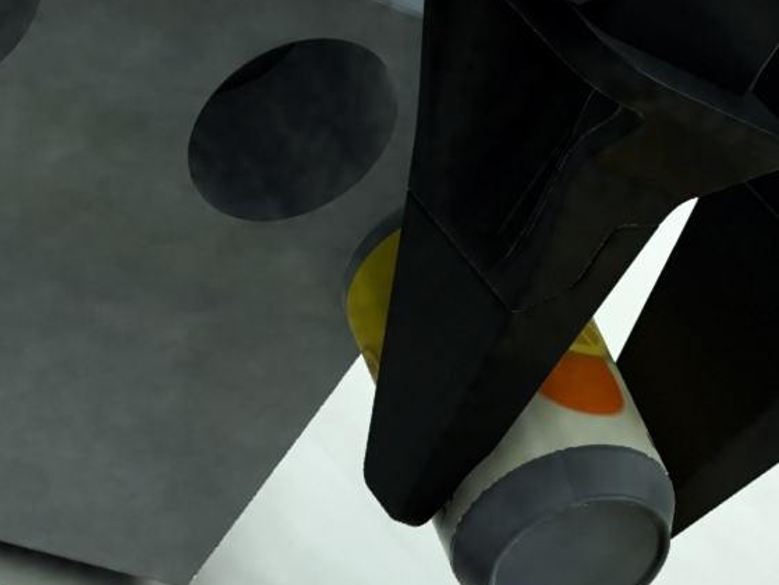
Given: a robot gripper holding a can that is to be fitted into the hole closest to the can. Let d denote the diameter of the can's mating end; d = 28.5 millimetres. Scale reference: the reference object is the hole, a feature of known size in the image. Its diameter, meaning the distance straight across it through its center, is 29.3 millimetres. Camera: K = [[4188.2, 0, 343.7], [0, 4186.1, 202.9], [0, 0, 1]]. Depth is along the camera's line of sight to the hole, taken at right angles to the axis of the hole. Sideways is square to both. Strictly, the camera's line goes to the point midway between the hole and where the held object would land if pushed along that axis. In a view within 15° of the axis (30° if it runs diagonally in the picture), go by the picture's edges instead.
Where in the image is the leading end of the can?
(444, 262)

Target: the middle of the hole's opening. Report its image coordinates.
(293, 131)

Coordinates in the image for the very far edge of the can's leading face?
(482, 323)

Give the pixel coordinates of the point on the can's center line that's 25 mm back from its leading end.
(505, 401)

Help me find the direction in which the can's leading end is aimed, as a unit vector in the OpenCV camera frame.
[-0.28, -0.68, 0.68]

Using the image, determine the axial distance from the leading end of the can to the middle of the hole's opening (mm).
22.3

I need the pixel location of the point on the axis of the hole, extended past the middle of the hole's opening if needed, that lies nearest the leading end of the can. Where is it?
(358, 236)

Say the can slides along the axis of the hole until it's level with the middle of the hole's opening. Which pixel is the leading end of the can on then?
(378, 157)

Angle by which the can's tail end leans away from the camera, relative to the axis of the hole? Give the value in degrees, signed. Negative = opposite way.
2

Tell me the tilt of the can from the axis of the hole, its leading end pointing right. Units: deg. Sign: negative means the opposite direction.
6

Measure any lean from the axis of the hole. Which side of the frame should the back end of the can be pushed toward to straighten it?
Right

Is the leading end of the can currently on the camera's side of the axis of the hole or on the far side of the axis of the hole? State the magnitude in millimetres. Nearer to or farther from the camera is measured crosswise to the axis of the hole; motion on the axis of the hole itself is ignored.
12.2 mm to the far side

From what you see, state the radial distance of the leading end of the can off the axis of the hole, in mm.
14.4
